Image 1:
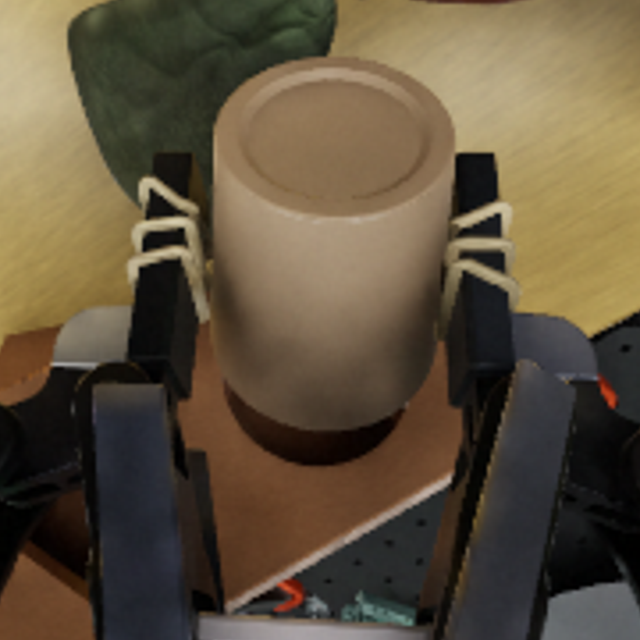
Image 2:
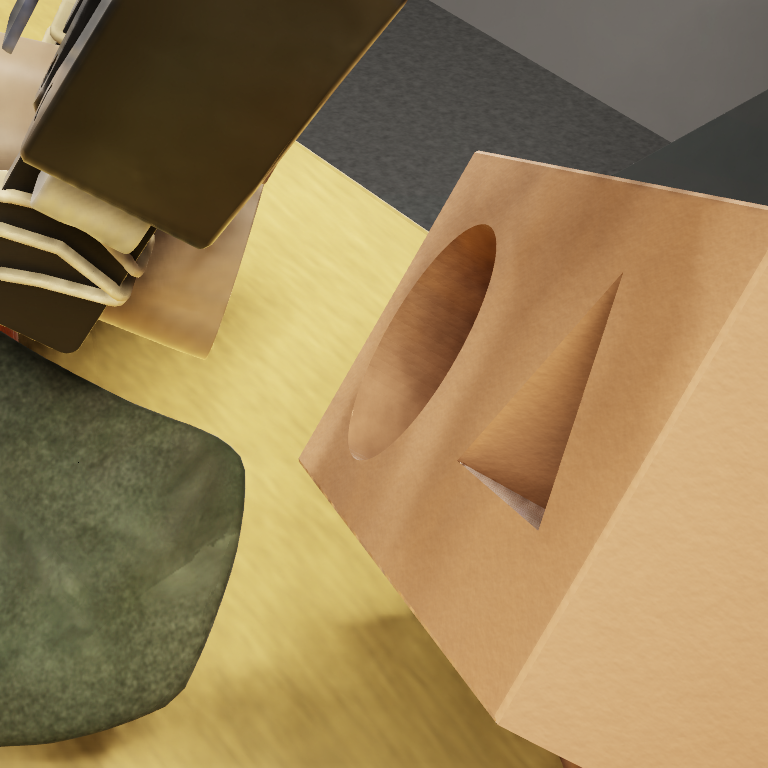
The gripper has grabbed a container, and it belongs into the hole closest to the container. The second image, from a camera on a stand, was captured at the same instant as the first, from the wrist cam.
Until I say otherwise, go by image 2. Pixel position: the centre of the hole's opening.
[419, 341]
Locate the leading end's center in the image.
[244, 229]
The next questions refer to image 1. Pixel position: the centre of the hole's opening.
[316, 369]
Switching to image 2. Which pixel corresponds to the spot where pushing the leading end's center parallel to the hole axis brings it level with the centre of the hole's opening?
[425, 333]
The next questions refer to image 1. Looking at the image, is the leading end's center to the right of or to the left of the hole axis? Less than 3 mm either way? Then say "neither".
neither
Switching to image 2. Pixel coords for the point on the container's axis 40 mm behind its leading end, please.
[7, 156]
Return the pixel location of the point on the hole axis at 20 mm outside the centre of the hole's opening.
[320, 284]
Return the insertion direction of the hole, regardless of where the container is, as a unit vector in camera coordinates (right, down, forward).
[0.84, 0.47, 0.27]
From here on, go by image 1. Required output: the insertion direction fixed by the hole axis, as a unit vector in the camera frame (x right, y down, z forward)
[0.02, 0.43, 0.90]
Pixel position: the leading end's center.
[323, 328]
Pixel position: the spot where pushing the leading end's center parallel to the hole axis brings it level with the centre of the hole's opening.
[316, 377]
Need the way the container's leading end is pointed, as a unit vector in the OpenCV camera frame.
[0.03, 0.64, 0.76]
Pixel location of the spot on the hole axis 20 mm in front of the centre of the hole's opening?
[319, 343]
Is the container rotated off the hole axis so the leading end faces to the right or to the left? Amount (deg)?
right, 3 degrees
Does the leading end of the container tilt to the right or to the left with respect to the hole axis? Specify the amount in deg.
right, 3 degrees
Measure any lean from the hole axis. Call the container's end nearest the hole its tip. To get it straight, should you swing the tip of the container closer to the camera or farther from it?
farther
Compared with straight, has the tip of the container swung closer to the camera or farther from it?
closer
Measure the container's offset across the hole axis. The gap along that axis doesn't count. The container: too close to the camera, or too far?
Too close
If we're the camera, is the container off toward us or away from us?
toward us
